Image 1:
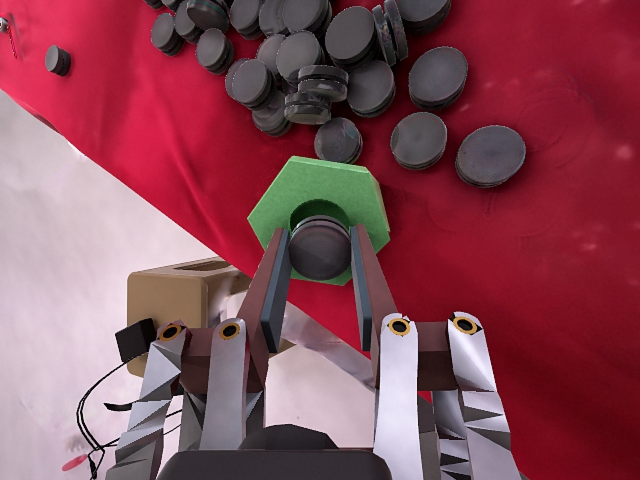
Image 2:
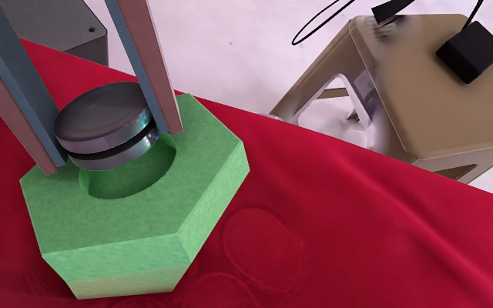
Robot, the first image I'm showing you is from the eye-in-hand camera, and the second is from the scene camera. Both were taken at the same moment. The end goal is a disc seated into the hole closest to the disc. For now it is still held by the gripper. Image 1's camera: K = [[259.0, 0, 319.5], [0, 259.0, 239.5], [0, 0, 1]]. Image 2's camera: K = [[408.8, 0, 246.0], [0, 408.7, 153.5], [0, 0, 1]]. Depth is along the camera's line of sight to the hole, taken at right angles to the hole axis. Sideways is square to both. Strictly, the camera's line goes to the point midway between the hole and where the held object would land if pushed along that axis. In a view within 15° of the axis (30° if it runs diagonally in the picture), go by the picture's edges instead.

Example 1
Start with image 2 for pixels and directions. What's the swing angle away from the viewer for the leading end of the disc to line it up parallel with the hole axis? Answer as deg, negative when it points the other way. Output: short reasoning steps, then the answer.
Leading end at x=117, y=138
10 mm back along its center line: x=105, y=115
If it were straight, that would be at x=105, y=115
The difference has a component of 0.6 px away from the viewer
At about 1.59 px/mm, that's 0.6 / 1.59 = 0.4 mm
Its tail end leans asin(0.4 / 10) = 2° that way, so its leading end points toward the viewer
=> 2
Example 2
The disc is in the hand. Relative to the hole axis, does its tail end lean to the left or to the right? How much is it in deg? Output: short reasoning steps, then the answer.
Leading end at x=117, y=138
10 mm back along its center line: x=105, y=115
If it were straight, that would be at x=105, y=115
The difference has a component of 0.1 px to the left
At about 3.1 px/mm, that's 0.1 / 3.1 = 0.0 mm
Its tail end leans asin(0.0 / 10) = 0° that way
=> 0°
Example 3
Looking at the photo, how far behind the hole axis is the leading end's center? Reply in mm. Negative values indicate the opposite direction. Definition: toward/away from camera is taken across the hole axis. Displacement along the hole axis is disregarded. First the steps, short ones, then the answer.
Image 2: leading end at x=117, y=138, hole at x=127, y=160
Image 1: leading end at x=320, y=242, hole at x=319, y=229
Let g be the gap along the axis, d the offset away from image 2's camera, and s the offset to the right in image 2
s ≈ 0.4 mm
In image 2 it looks 8.5 mm out along the axis: 0.79 g + 0.61 d = 8.5
In image 1 it looks 7.1 mm out along the axis: 0.39 g + 0.84 d + 0.39 s = 7.1
Solving: g = 6.8 mm, d = 5.1 mm
=> 5.1
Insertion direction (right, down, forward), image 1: [0.04, -0.42, 0.91]
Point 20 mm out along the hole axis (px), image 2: x=104, y=116
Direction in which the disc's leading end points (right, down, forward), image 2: [0.20, 0.73, 0.65]
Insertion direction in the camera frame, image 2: [0.18, 0.71, 0.68]
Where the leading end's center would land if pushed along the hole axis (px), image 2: x=124, y=151
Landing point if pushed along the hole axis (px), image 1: x=321, y=237
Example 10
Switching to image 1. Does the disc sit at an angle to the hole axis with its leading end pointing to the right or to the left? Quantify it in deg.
1° left
